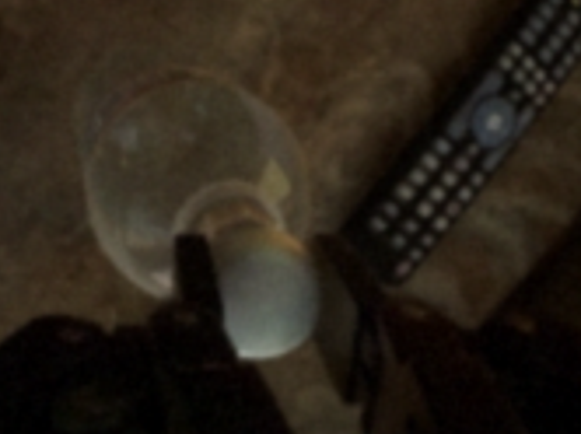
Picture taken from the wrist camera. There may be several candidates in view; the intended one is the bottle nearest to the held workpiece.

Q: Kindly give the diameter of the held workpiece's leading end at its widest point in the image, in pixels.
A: 122
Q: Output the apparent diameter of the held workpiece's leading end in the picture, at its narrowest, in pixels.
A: 111
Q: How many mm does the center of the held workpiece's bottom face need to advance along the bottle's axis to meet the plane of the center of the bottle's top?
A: 9 mm
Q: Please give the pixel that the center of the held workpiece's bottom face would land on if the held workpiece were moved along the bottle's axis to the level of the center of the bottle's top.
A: [245, 270]
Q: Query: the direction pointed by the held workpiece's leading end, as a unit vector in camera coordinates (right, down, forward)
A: [-0.01, -0.22, 0.98]
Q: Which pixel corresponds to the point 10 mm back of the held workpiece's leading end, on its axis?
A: [263, 302]
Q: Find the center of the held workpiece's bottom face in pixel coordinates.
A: [255, 285]
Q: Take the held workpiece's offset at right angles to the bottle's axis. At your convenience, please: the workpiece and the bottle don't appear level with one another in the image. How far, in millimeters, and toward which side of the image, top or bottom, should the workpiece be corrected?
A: Toward the top, 3 mm
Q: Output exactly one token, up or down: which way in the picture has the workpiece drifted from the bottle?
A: down
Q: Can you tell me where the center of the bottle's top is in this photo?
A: [242, 256]
